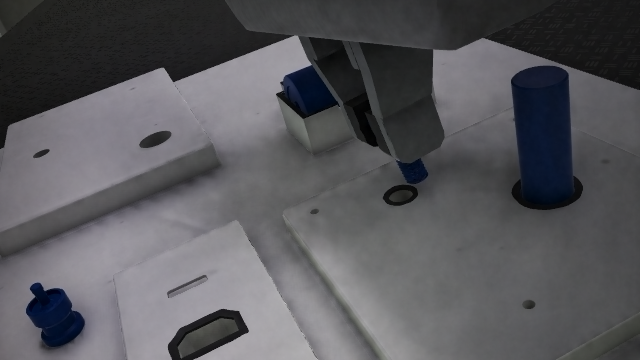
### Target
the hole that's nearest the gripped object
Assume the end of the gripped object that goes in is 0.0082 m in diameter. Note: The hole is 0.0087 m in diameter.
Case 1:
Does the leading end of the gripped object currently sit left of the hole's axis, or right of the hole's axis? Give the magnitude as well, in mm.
right, 7.2 mm
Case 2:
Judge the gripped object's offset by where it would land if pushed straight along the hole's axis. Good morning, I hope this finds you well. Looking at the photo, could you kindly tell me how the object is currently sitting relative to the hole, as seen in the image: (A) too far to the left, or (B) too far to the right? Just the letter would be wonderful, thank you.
B
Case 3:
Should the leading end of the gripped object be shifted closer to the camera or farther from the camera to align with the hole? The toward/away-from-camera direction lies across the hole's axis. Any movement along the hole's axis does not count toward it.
closer
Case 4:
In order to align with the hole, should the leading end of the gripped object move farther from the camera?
no
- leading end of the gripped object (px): (417, 178)
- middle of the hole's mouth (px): (400, 194)
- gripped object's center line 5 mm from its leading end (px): (411, 166)
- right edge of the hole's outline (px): (412, 192)
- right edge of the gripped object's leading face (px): (428, 173)
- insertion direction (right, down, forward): [0.25, 0.83, 0.50]
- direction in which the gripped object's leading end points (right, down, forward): [0.47, 0.80, 0.37]
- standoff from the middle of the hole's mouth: 3.6 mm
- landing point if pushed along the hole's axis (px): (419, 186)
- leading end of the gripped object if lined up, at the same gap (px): (398, 186)
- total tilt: 14.8°
